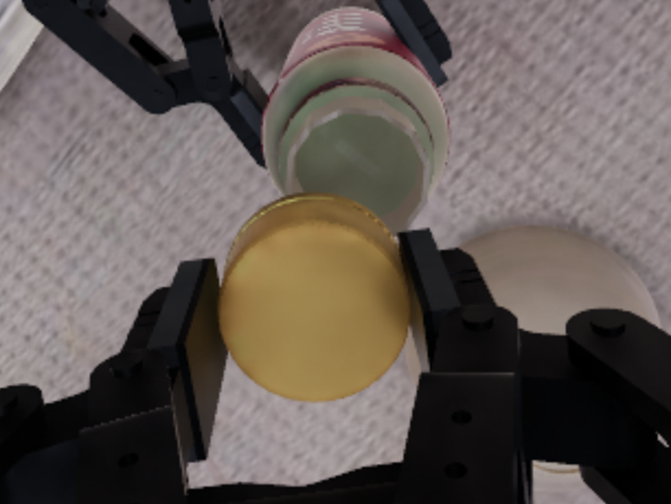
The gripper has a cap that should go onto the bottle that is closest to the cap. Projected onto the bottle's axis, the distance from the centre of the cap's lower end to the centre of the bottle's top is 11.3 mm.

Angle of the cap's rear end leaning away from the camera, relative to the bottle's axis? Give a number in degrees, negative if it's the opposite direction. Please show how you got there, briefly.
Leading end at (314, 277)
10 mm back along its center line: (314, 298)
If it were straight, that would be at (312, 298)
The difference has a component of 0.5 px nearer to the camera
At about 4.49 px/mm, that's 0.5 / 4.49 = 0.1 mm
Its rear end leans asin(0.1 / 10) = 1° that way, so its leading end points further from the camera
Final answer: -1
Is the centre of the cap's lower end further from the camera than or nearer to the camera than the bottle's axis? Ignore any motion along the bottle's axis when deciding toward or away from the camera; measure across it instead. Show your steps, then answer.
Leading end at (314, 277), bottle at (357, 179)
Gap along the axis ≈ 11.3 mm
Pushed straight on, it lands at (316, 257)
Its miss has a component of 78.9 px further from the camera
Scale that way ≈ 4.08 px/mm
Offset = 78.9 / 4.08 = 19.3 mm
Final answer: further
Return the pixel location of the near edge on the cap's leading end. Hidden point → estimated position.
(315, 191)
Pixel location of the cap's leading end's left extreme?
(224, 276)
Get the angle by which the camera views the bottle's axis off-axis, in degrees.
18 degrees
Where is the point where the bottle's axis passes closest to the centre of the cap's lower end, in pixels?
(358, 195)
